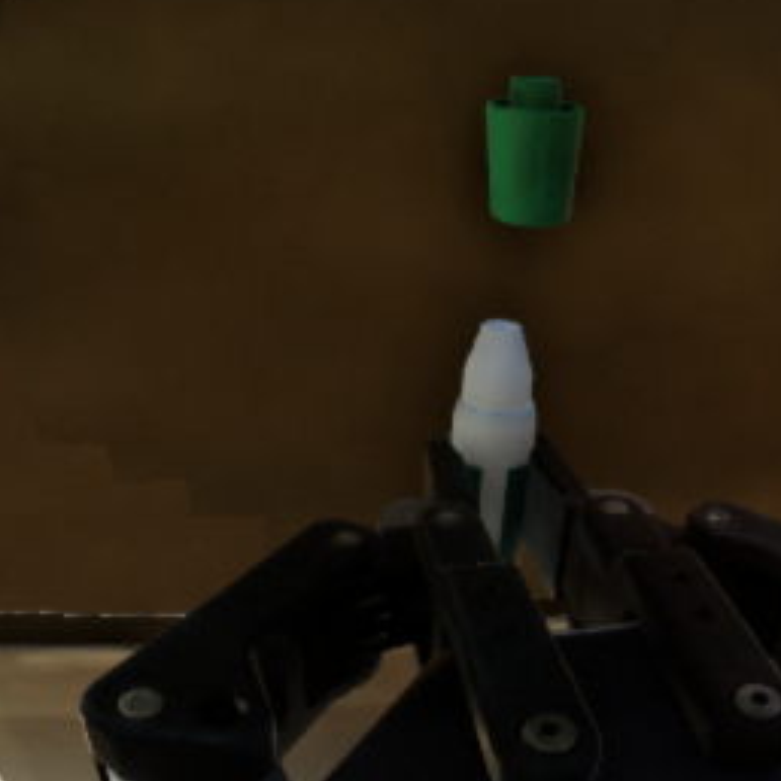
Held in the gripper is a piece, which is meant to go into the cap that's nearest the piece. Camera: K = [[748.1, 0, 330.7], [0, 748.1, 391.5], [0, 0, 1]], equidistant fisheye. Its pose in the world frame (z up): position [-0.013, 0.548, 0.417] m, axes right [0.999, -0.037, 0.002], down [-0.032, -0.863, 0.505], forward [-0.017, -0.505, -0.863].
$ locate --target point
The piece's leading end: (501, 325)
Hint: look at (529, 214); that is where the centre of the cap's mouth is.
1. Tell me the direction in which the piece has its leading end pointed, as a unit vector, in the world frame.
[0.03, 0.99, -0.16]

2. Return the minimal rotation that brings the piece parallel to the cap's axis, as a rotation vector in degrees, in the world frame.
[9, 0, 2]

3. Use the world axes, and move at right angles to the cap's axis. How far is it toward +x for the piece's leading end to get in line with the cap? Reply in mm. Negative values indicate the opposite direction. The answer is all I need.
6.5

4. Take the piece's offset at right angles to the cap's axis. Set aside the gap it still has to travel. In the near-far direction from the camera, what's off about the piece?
It's too near the camera.

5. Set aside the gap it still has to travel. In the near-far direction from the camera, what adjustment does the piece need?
Move it farther from the camera.

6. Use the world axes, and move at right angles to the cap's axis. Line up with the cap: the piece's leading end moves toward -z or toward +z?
-z

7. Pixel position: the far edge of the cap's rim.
(529, 205)

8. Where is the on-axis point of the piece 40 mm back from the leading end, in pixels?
(487, 497)

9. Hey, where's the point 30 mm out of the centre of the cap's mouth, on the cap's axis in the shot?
(519, 345)

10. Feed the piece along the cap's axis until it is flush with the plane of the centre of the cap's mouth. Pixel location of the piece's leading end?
(507, 226)
